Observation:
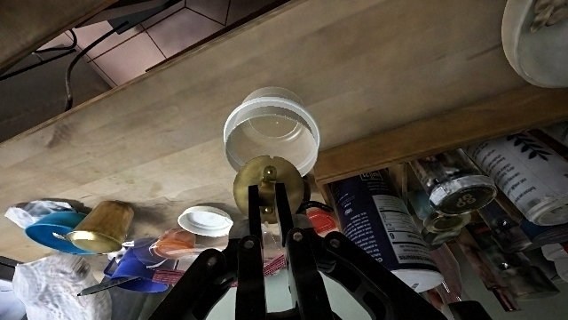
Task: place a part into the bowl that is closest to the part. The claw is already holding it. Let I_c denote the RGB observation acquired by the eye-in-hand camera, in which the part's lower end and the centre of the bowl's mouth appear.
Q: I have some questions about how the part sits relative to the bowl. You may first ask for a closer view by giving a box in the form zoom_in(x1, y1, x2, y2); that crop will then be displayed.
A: zoom_in(160, 40, 360, 240)
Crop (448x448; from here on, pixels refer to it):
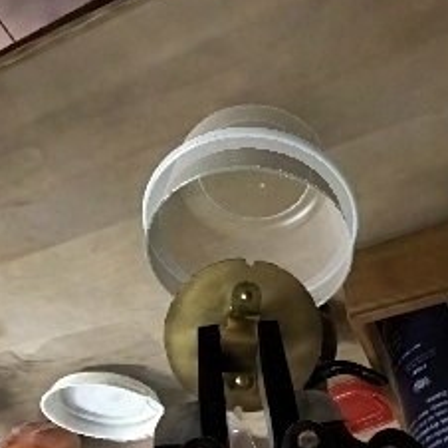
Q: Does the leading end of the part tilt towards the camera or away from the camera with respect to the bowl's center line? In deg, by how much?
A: Away, 37 degrees
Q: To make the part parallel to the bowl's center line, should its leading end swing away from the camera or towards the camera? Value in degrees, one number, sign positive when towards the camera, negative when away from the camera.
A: 37
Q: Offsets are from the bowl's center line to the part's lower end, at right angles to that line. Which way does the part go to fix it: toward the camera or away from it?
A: Toward the camera, 10.5 mm.
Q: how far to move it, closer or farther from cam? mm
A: closer, 10.5 mm
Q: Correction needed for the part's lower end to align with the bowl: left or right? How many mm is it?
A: Right, 0.5 mm
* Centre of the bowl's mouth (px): (249, 258)
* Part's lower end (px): (243, 336)
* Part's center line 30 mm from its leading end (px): (239, 360)
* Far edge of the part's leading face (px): (237, 411)
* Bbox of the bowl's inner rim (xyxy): [147, 170, 349, 323]
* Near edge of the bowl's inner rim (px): (255, 169)
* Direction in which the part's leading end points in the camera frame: [-0.04, -0.11, 0.99]
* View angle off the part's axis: 15 degrees
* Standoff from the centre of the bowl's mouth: 32.4 mm
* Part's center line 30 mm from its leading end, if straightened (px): (239, 408)
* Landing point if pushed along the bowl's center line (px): (247, 276)
